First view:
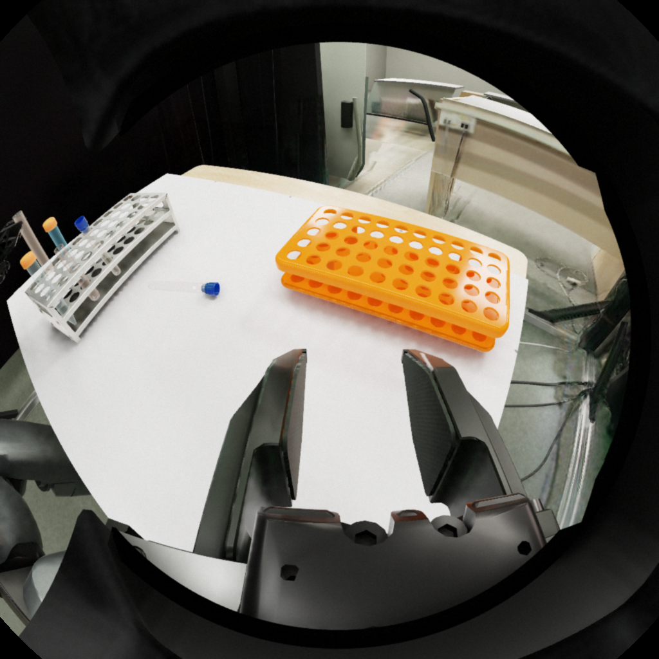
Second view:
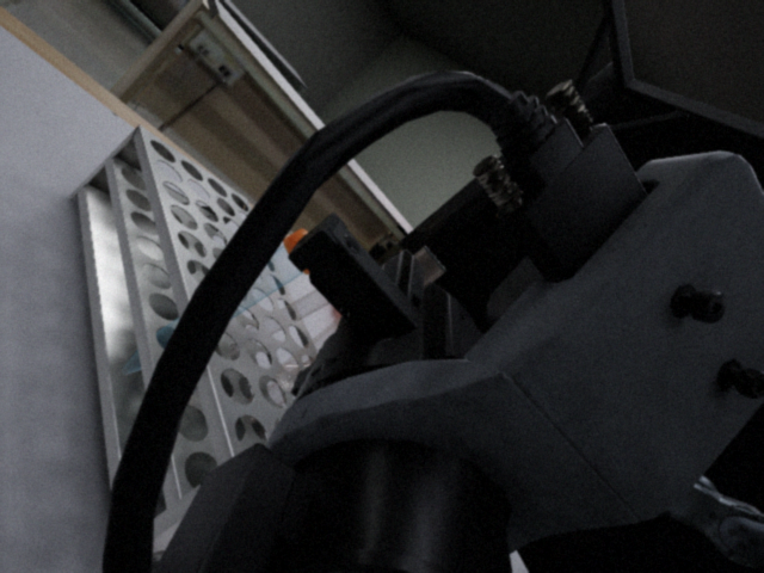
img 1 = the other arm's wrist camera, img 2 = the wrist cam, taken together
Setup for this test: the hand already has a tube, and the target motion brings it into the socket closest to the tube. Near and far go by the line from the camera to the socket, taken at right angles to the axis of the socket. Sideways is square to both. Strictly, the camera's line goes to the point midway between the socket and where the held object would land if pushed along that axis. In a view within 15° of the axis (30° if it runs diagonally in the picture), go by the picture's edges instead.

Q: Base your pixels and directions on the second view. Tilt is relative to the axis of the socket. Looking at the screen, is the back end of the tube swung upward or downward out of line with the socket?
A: upward
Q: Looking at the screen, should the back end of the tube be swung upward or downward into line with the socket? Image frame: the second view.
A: downward
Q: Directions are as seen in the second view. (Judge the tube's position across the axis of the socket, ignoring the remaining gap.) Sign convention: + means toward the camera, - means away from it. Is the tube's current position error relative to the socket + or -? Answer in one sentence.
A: The error is -.
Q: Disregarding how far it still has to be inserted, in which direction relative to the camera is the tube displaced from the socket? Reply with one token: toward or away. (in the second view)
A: away
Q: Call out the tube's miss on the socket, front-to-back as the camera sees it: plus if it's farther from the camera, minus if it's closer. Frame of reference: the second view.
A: +5.4 mm
